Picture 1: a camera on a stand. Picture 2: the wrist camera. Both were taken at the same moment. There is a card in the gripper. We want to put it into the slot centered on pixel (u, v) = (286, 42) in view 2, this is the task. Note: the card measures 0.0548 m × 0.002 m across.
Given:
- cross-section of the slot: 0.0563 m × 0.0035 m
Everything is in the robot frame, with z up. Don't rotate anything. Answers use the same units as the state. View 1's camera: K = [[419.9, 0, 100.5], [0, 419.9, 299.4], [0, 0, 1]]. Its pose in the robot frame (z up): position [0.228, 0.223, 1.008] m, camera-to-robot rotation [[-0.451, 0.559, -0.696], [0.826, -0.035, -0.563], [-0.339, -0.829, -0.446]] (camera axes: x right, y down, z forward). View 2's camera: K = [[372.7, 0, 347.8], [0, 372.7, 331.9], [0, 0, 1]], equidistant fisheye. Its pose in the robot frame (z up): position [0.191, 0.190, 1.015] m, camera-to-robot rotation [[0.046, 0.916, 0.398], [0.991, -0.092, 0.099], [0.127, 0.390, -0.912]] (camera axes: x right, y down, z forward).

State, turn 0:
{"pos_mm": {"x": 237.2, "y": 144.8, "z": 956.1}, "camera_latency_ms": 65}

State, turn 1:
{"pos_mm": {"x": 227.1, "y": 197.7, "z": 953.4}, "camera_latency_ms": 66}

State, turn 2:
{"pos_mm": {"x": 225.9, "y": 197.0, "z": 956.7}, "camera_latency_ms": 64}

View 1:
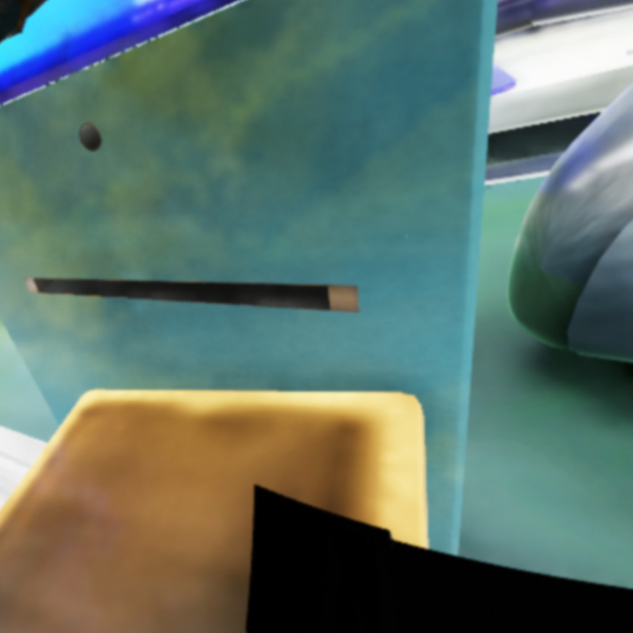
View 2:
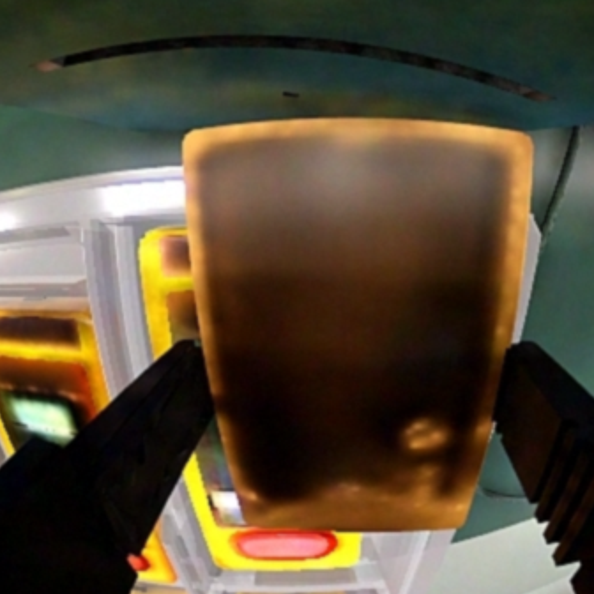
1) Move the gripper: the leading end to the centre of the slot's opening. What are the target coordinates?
{"x": 219.5, "y": 187.3, "z": 973.4}
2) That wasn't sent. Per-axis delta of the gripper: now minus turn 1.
{"x": -1.2, "y": -0.7, "z": 3.3}
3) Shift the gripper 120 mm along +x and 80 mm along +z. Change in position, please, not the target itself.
{"x": 120.0, "y": 0.0, "z": 80.0}
